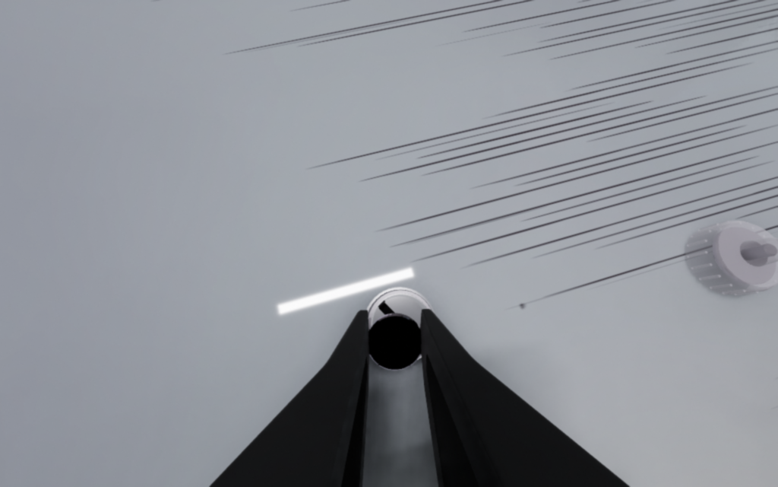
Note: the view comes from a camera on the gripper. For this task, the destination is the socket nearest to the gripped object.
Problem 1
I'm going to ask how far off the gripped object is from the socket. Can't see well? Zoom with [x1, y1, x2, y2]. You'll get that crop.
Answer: [300, 270, 460, 430]
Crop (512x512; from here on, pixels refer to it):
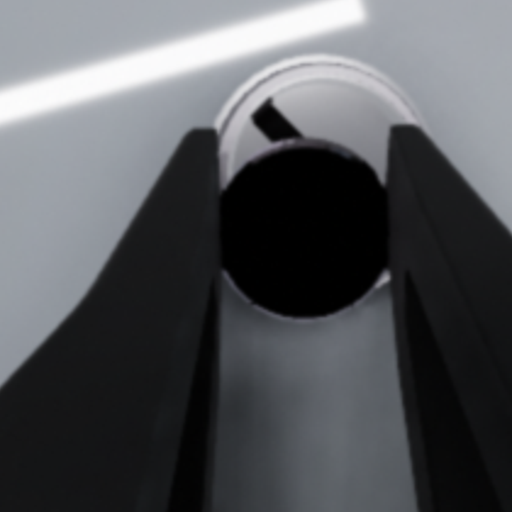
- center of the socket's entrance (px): (324, 172)
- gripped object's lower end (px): (303, 222)
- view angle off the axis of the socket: 4°
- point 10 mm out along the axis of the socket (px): (330, 170)
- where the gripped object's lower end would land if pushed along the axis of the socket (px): (302, 221)
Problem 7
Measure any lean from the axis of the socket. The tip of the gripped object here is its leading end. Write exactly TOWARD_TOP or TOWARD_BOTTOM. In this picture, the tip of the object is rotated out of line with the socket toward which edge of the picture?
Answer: TOWARD_TOP
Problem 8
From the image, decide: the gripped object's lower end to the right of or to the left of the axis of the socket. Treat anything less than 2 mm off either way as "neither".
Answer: left
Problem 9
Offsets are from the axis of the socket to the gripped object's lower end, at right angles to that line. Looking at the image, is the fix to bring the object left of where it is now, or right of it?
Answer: The fix is to bring it right.
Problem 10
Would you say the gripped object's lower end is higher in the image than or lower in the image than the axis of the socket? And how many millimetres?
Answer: lower, 5.5 mm
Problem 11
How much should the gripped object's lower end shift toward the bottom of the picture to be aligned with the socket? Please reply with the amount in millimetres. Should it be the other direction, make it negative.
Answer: -5.5
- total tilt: 19°
